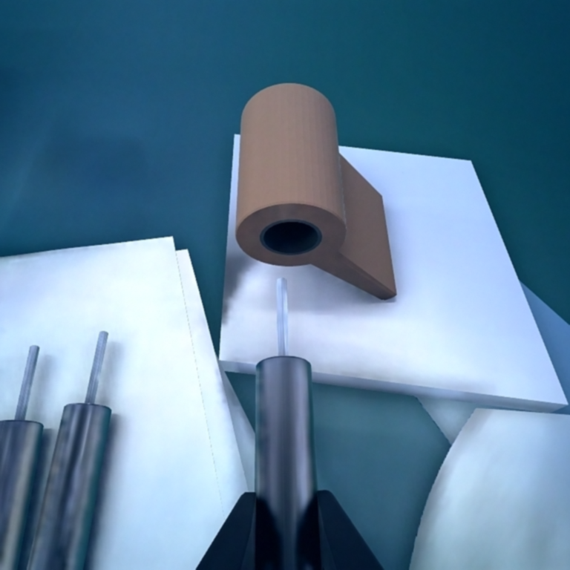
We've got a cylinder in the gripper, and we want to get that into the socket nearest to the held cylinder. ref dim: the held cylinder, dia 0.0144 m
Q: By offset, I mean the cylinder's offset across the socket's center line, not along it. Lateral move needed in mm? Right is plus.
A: 3.0 mm
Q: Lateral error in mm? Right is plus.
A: -3.0 mm
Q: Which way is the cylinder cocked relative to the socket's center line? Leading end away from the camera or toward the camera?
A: Away
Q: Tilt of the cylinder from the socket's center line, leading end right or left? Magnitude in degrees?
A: 1 degree left
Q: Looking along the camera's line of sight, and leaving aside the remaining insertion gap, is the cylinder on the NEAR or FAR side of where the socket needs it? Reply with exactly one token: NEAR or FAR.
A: FAR
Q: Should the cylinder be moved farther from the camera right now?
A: No
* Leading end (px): [281, 279]
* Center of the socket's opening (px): [290, 238]
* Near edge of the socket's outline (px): [290, 221]
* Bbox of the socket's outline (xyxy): [263, 221, 318, 253]
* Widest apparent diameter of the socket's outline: 55 px
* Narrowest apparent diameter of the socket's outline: 31 px
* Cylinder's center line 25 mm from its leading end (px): [283, 360]
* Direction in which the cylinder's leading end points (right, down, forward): [-0.02, -0.86, 0.51]
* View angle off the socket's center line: 55 degrees
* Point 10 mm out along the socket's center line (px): [291, 267]
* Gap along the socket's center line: 11.2 mm
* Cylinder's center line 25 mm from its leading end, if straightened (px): [282, 361]
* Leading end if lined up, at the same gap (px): [291, 270]
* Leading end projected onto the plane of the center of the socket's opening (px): [281, 247]
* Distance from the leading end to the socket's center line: 5.7 mm
